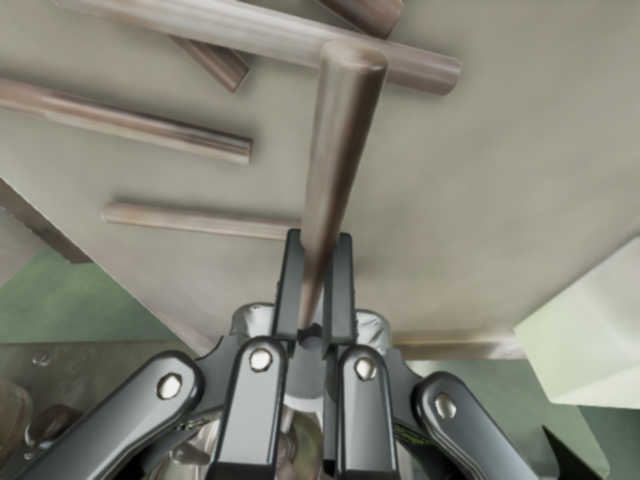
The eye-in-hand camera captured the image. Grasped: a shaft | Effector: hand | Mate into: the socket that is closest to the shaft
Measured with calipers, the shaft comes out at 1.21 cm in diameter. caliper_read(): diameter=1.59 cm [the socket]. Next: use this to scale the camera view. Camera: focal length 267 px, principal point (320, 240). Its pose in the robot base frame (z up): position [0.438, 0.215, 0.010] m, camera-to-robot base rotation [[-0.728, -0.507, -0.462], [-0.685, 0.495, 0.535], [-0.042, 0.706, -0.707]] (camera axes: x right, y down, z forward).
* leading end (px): (302, 319)
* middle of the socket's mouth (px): (310, 335)
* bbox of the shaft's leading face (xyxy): [291, 308, 313, 330]
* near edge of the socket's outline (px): (313, 349)
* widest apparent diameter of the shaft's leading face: 23 px
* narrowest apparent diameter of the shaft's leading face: 22 px
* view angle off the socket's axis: 25.9 degrees
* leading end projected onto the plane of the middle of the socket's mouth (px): (304, 328)

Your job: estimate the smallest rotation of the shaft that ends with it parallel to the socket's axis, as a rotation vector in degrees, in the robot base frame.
[5, 5, 10]

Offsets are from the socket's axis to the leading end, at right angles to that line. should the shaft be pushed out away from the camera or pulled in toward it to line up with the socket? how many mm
pulled in toward the camera, 4.9 mm

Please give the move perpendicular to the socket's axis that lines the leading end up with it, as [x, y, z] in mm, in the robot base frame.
[-2.9, -3.0, 4.1]

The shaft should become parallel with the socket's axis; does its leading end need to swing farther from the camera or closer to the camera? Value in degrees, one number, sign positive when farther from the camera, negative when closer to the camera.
-9.7

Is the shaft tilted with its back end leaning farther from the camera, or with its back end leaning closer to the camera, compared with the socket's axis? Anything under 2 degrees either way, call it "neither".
closer

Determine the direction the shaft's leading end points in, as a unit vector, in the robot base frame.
[-0.58, 0.81, -0.13]

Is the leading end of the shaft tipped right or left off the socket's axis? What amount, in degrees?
8.3 degrees left

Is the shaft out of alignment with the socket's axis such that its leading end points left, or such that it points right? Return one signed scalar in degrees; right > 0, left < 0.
-8.3
